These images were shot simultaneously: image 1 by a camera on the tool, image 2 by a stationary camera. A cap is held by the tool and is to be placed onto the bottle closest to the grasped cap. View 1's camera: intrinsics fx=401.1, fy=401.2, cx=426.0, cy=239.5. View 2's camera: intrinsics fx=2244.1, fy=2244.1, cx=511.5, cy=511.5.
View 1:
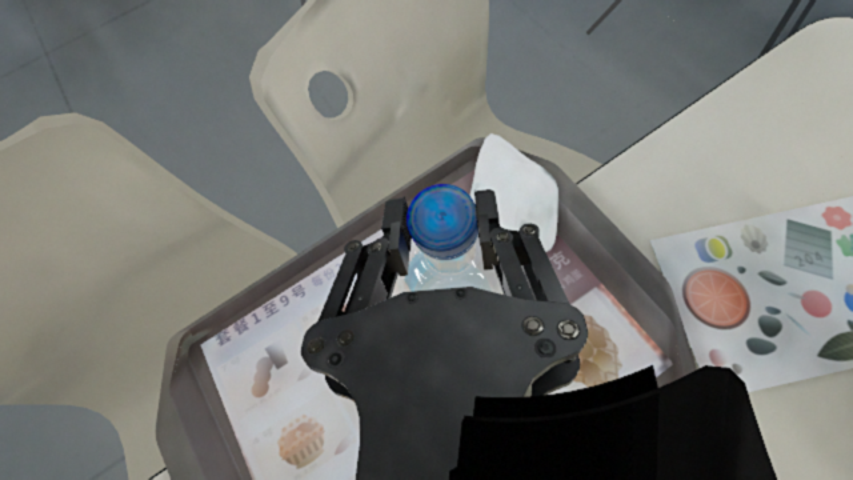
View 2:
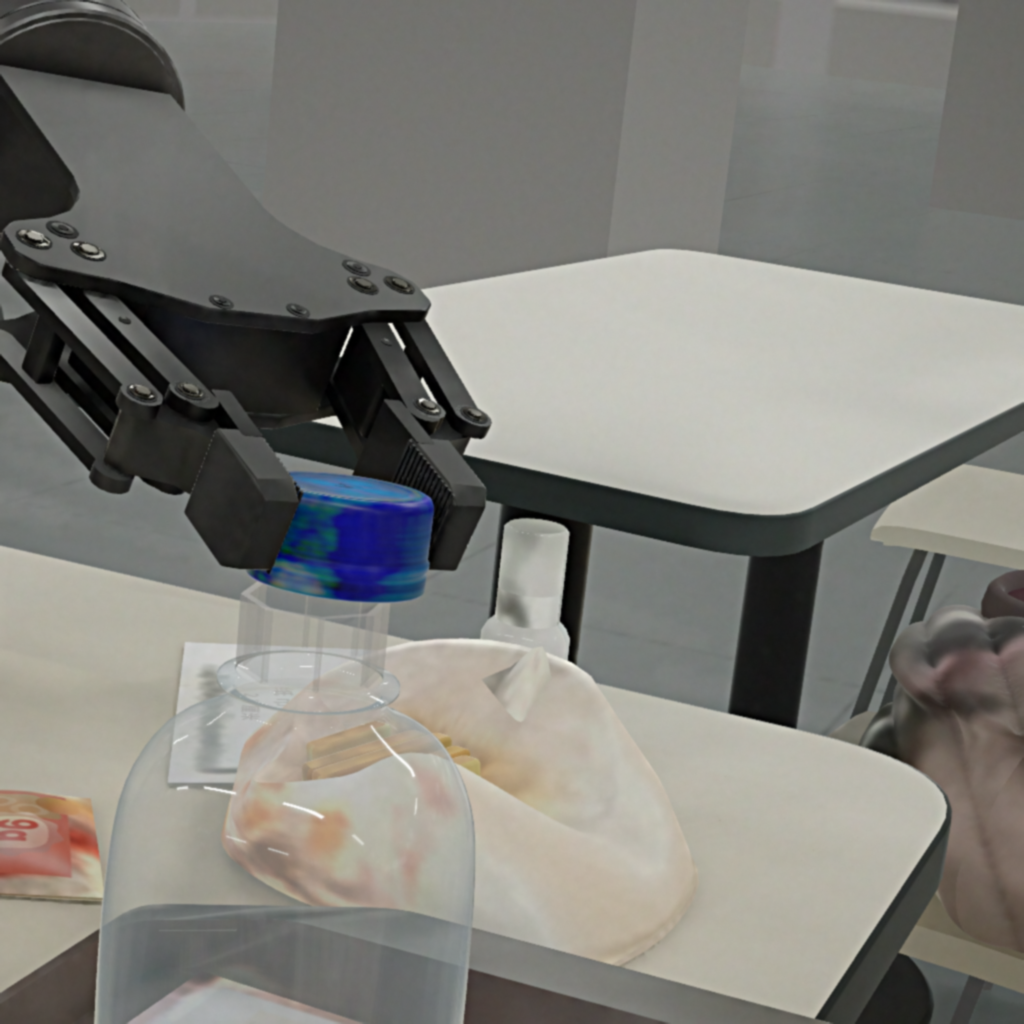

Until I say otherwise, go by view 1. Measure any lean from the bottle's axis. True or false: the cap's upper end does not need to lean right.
false

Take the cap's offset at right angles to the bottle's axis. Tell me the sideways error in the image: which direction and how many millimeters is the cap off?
Left, 1 mm

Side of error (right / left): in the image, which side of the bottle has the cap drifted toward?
Left

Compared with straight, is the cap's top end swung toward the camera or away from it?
The top end is swung toward the camera.

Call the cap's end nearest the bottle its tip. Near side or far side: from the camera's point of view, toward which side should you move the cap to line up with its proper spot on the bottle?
Near side

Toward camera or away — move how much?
4 mm toward the camera.
